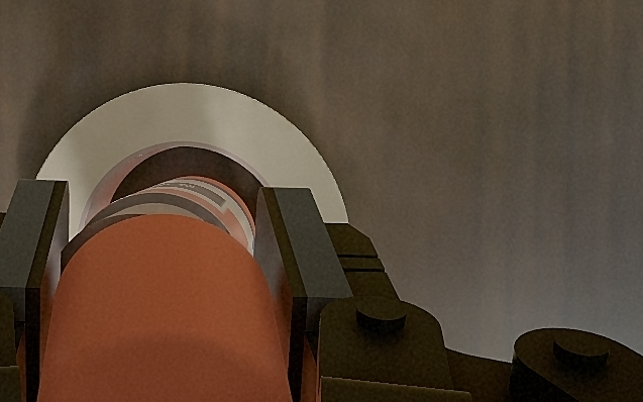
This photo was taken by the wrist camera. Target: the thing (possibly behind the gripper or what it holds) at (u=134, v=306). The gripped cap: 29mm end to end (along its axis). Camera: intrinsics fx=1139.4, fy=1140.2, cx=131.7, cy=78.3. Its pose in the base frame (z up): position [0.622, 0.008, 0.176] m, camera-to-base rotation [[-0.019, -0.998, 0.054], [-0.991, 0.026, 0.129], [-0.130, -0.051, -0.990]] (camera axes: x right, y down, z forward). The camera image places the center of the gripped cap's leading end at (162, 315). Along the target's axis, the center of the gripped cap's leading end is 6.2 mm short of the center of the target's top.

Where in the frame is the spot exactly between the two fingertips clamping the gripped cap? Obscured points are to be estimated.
(161, 268)
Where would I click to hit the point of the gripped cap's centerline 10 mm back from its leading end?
(163, 356)
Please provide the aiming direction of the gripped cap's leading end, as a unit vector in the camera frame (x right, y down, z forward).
[0.02, -0.27, 0.96]
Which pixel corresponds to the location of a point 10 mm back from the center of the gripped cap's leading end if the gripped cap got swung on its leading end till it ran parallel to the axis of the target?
(153, 329)
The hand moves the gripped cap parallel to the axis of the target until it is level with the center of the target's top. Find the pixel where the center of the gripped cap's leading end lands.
(167, 308)
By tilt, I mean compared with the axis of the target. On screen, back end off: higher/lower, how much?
Lower, 19°
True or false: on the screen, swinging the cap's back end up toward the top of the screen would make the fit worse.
False
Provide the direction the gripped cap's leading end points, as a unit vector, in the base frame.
[0.32, 0.10, -0.94]
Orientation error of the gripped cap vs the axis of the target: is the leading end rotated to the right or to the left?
left
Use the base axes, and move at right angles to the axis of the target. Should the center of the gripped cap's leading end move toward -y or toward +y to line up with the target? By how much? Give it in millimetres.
4 mm +y
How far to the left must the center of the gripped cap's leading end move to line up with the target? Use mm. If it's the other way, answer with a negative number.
4
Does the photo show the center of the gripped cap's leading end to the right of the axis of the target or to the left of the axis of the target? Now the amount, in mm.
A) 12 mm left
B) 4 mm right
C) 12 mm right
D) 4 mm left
B
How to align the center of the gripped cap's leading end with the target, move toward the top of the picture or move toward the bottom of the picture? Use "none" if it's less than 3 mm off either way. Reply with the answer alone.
none
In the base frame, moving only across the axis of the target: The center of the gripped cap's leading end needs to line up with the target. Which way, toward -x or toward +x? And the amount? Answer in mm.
0 mm
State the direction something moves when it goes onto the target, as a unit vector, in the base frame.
[0.00, 0.00, -1.00]
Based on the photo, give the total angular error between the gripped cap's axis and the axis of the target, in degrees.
20
